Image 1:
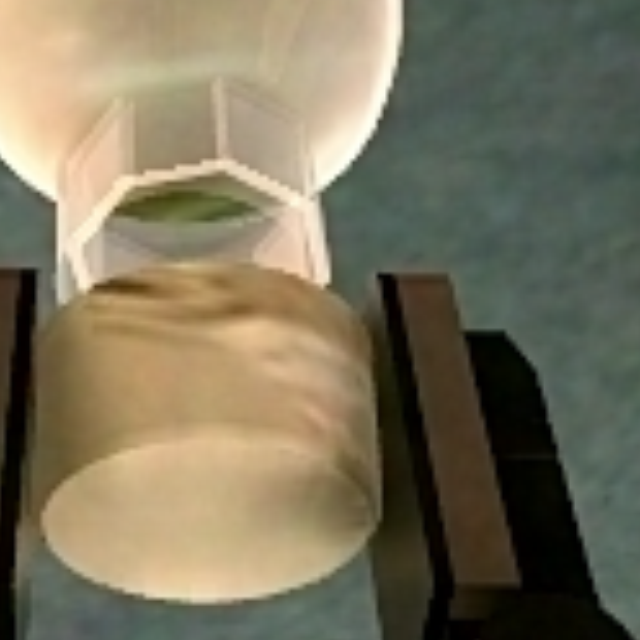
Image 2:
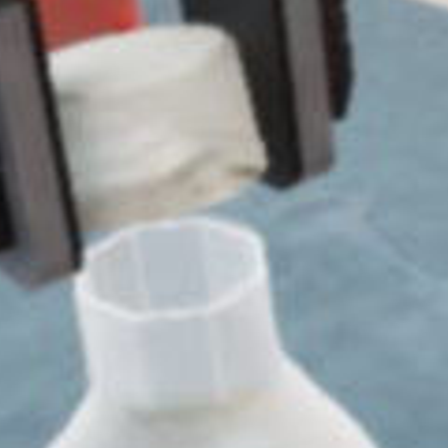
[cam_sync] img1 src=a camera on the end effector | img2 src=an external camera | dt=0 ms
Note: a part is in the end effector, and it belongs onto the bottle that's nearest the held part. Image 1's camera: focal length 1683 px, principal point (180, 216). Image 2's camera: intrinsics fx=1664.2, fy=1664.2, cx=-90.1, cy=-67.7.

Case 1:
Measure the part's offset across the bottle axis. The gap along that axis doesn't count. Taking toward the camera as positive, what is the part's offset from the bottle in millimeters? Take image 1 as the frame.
-2.9 mm
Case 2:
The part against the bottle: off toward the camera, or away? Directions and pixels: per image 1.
away
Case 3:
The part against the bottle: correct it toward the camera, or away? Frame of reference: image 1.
toward the camera
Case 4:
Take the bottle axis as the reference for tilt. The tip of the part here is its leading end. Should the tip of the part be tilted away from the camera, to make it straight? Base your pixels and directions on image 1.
Yes
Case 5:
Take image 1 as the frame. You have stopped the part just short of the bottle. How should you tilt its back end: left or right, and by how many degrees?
Right, 2°
